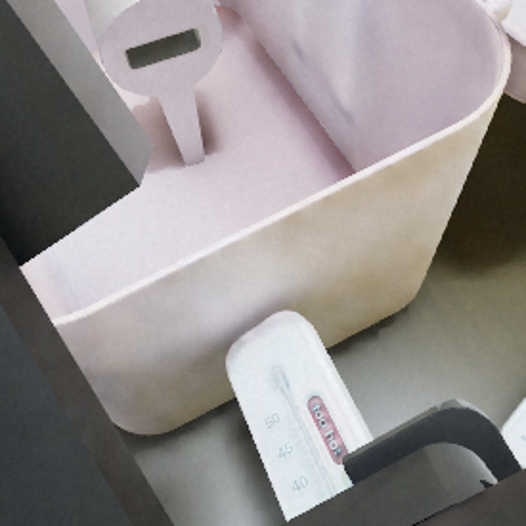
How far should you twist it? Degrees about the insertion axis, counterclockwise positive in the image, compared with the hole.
-21.8

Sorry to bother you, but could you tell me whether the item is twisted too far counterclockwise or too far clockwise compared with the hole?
Counterclockwise

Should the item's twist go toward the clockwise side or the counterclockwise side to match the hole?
clockwise

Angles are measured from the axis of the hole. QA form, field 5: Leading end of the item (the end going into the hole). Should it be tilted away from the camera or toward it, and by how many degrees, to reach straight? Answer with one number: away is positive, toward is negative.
-13.0°

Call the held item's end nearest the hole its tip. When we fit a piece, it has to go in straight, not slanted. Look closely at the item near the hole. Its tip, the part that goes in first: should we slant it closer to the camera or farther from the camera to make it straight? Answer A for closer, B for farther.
A

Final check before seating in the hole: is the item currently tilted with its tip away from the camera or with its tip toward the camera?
It is tilted with its tip 13.0° away from the camera.

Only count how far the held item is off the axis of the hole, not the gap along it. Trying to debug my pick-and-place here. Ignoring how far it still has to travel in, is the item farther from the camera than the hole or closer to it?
Farther

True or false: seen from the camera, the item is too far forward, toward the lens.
False

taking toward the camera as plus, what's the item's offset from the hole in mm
-1.6 mm

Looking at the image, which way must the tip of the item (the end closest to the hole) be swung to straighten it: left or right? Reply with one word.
right

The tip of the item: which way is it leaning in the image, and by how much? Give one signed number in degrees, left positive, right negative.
4.8°

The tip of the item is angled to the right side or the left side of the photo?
It is angled to the left side.
